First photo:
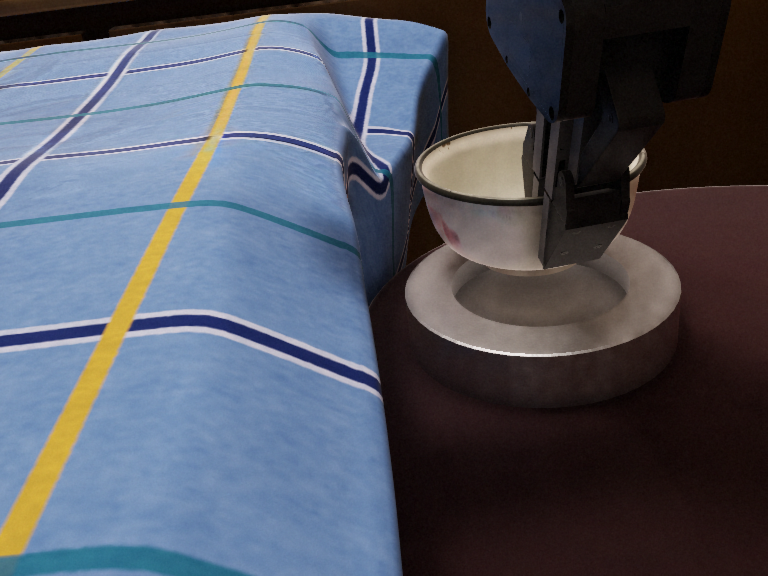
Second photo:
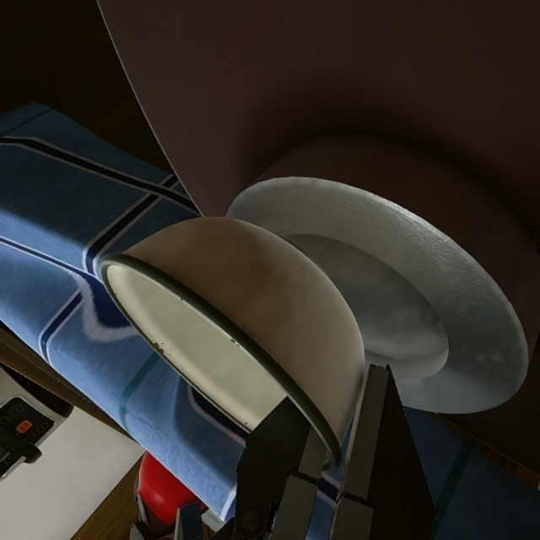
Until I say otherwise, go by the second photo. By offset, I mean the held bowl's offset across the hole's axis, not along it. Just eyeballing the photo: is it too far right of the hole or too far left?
It's too far left.

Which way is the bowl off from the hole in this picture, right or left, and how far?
Left, 26.7 mm

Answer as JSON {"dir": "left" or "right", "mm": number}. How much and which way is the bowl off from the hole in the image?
{"dir": "left", "mm": 26.7}
